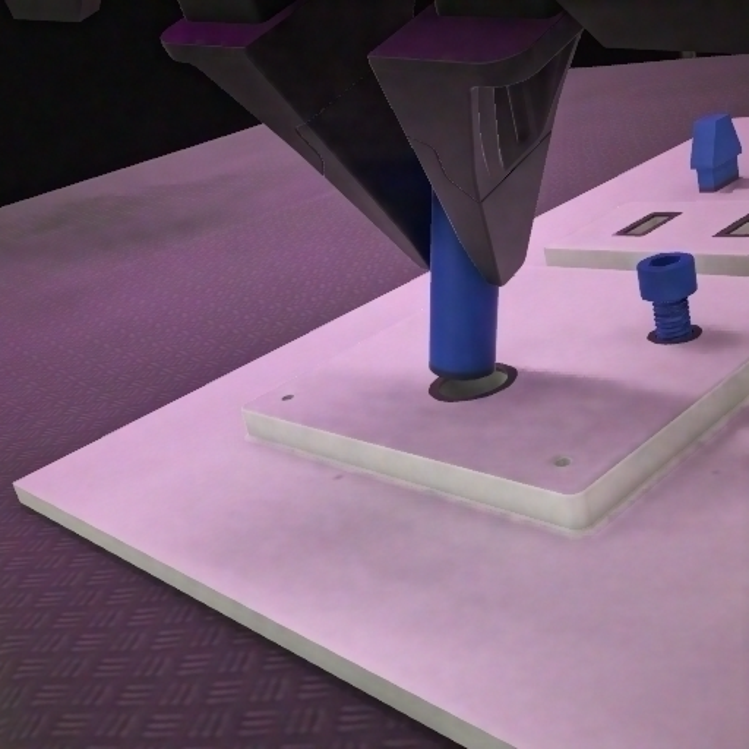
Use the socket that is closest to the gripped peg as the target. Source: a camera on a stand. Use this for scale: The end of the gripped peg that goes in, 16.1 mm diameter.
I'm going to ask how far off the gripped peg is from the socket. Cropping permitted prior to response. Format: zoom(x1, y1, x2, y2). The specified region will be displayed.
zoom(380, 190, 610, 420)
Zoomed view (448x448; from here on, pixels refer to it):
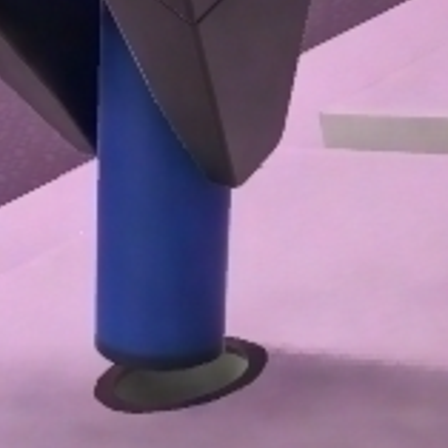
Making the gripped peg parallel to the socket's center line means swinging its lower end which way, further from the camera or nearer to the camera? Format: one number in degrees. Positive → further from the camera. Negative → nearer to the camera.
-1
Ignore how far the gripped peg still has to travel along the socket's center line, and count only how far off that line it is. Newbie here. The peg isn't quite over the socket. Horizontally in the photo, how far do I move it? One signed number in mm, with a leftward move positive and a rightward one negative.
-1.9 mm
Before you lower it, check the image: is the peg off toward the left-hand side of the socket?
Yes
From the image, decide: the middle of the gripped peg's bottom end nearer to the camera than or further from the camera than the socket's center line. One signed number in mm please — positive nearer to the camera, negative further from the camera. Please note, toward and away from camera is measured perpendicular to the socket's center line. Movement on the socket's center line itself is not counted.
-2.6
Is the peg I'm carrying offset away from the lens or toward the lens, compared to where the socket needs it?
It's offset away from the lens.
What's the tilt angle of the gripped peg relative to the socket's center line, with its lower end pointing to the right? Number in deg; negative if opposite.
-13
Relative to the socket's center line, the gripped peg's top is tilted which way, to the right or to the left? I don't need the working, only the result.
Right
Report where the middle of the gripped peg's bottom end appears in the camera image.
(159, 349)
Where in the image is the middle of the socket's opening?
(180, 373)
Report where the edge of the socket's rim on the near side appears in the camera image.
(186, 400)
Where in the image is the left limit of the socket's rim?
(111, 388)
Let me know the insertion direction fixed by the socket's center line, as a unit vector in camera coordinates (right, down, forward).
[0.23, 0.91, 0.35]
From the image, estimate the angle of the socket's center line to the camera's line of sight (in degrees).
68°
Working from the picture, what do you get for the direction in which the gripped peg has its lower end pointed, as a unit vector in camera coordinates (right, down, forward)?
[0.01, 0.93, 0.37]
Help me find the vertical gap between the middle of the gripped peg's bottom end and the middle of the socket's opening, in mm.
2.8 mm
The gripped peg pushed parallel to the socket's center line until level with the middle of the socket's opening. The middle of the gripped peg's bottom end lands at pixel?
(163, 369)
